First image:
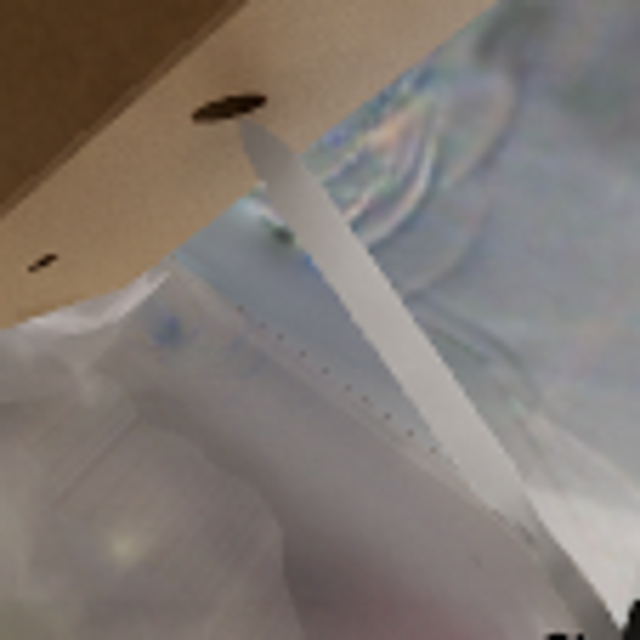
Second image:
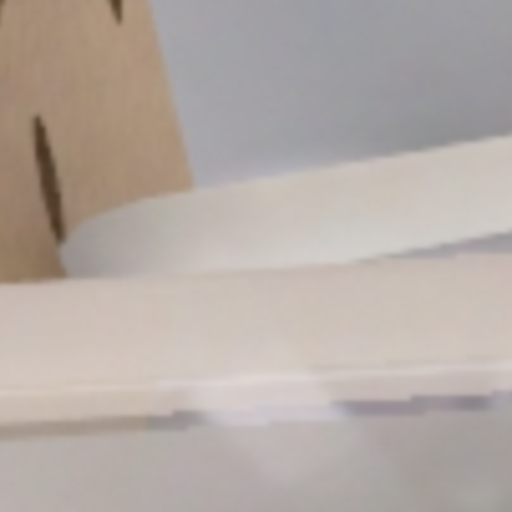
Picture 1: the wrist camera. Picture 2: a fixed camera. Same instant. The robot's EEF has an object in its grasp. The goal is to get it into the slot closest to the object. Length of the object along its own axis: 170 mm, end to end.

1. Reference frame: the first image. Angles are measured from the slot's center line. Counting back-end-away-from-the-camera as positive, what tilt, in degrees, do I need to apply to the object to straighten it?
7.4 degrees

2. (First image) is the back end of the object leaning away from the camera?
no

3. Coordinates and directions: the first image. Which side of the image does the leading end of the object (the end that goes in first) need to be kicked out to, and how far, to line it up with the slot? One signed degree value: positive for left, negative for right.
-2.8°

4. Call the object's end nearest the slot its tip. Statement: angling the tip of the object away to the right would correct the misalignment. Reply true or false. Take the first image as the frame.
true

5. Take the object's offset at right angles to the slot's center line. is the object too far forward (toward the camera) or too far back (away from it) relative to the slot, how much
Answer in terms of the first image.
too far back, 5.2 mm

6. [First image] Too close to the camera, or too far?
Too far.
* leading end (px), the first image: (249, 123)
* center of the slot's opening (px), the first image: (231, 107)
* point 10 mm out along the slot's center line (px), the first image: (310, 235)
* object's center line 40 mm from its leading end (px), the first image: (566, 581)
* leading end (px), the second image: (63, 264)
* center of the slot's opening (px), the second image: (48, 180)
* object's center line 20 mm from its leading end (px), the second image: (387, 206)
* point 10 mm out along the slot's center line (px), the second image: (211, 173)
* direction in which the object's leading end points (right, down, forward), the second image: [-0.94, 0.18, 0.27]
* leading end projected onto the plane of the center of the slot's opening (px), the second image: (57, 264)
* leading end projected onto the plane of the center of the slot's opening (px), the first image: (246, 118)

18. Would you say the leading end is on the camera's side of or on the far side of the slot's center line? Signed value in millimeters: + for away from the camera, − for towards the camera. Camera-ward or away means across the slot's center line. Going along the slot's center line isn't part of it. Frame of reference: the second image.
+1.3

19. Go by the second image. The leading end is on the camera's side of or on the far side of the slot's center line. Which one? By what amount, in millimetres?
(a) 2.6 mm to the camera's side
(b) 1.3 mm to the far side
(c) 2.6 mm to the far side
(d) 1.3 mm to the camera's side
b

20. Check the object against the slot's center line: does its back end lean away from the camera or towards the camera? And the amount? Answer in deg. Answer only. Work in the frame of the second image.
away, 1.7°
